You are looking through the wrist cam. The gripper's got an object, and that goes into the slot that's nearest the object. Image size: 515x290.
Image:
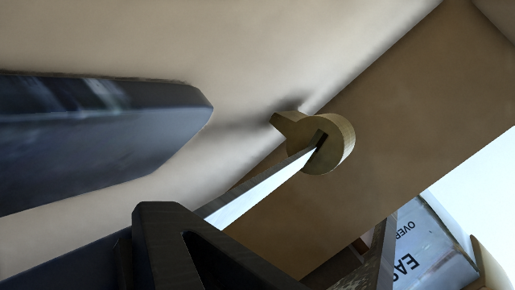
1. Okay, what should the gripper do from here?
Move the object 3 mm to the right and 6 mm toward the top of the picture. Then slide it straight in.
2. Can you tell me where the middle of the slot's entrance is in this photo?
[314, 145]
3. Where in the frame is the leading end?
[307, 155]
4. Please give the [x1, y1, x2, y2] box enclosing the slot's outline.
[300, 128, 328, 163]
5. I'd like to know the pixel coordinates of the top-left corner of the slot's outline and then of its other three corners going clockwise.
[318, 128], [328, 134], [310, 163], [300, 156]
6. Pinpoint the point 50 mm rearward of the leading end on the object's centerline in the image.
[286, 170]
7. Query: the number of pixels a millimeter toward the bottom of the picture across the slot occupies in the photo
1.6
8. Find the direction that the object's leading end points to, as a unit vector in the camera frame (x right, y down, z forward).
[0.33, -0.12, 0.94]
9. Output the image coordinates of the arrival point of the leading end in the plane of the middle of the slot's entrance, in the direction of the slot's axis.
[309, 155]
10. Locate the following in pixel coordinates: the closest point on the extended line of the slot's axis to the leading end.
[313, 146]
